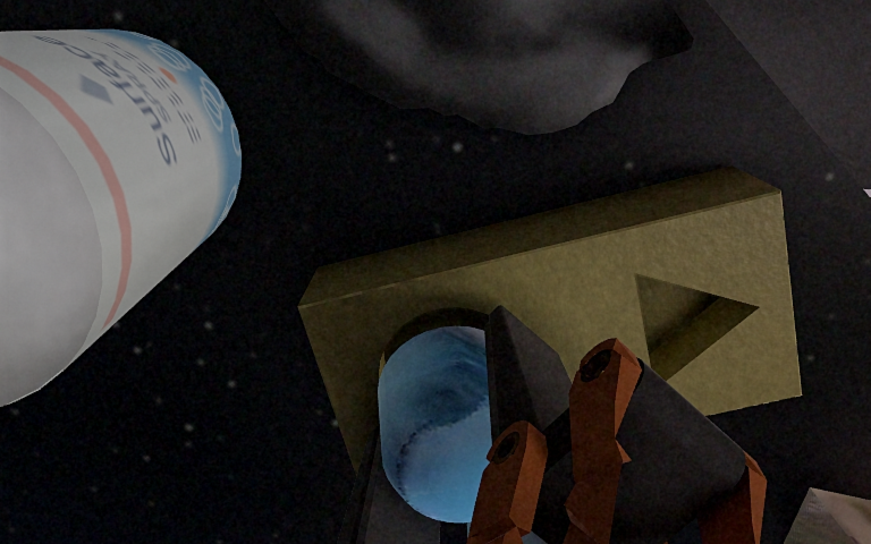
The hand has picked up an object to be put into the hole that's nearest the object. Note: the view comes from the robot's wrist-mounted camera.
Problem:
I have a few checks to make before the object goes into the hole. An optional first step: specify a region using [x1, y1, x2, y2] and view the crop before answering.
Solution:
[320, 260, 580, 520]
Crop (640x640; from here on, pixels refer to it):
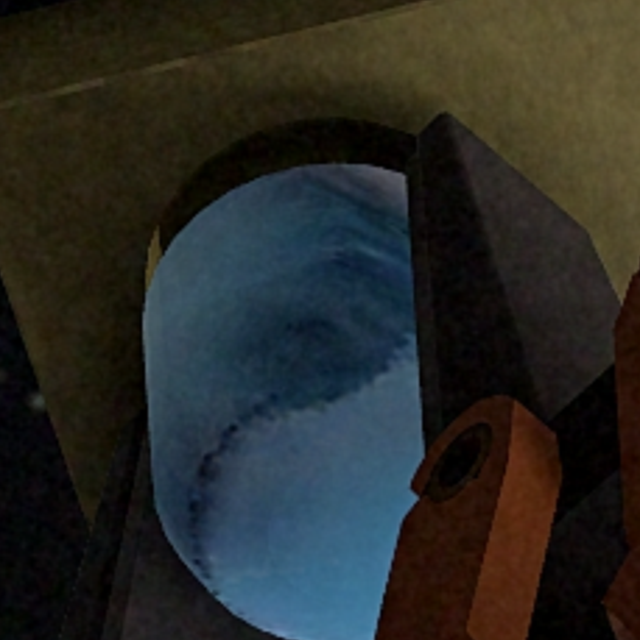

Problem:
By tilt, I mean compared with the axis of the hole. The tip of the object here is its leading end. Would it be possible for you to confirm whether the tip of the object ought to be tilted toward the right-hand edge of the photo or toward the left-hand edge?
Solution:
It ought to be tilted toward the right-hand edge.

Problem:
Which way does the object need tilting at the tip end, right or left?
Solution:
Right

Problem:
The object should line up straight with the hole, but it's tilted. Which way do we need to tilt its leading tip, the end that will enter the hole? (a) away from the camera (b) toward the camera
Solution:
a

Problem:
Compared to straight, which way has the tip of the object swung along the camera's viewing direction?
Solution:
Toward the camera

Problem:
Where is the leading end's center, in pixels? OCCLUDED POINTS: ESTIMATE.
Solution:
(324, 319)

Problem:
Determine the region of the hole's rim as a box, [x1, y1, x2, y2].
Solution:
[147, 118, 512, 444]

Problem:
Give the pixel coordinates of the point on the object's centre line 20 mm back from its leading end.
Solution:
(349, 440)

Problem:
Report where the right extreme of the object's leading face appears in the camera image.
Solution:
(503, 304)

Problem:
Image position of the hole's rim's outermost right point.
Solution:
(513, 282)

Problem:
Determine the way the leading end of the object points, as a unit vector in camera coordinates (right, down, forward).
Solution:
[-0.10, -0.44, 0.89]

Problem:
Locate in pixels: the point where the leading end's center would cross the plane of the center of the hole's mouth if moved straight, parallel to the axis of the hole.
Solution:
(323, 286)

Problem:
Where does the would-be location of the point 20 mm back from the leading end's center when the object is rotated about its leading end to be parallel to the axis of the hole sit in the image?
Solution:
(327, 420)
